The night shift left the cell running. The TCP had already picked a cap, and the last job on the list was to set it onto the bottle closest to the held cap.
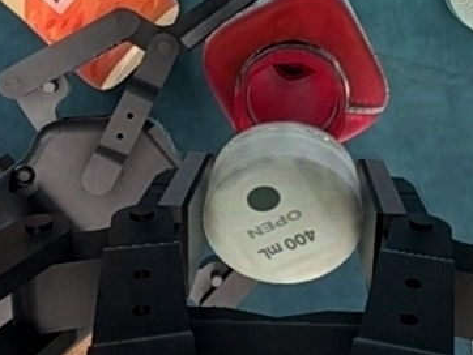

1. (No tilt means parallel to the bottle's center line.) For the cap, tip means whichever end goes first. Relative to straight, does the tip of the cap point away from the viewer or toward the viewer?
toward

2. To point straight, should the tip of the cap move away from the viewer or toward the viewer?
away

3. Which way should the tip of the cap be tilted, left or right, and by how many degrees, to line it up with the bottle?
Right, 3 degrees

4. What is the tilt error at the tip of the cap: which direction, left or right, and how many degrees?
Left, 3°

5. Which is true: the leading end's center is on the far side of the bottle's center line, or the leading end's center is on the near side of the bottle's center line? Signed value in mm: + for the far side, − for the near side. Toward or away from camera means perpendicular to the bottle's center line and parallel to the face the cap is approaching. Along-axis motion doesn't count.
14.5

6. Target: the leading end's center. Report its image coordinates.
(284, 183)

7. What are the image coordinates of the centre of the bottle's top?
(289, 113)

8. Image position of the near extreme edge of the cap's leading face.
(294, 121)

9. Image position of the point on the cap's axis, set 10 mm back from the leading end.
(283, 206)

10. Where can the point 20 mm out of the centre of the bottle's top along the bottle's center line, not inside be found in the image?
(286, 134)

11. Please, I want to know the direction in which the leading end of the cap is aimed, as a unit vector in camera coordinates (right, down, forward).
[0.01, -0.44, 0.90]

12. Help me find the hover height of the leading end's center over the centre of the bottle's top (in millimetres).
19.8 mm

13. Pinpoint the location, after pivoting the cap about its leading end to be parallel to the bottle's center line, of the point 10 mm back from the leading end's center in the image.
(282, 199)

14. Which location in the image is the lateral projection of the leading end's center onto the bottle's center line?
(286, 134)
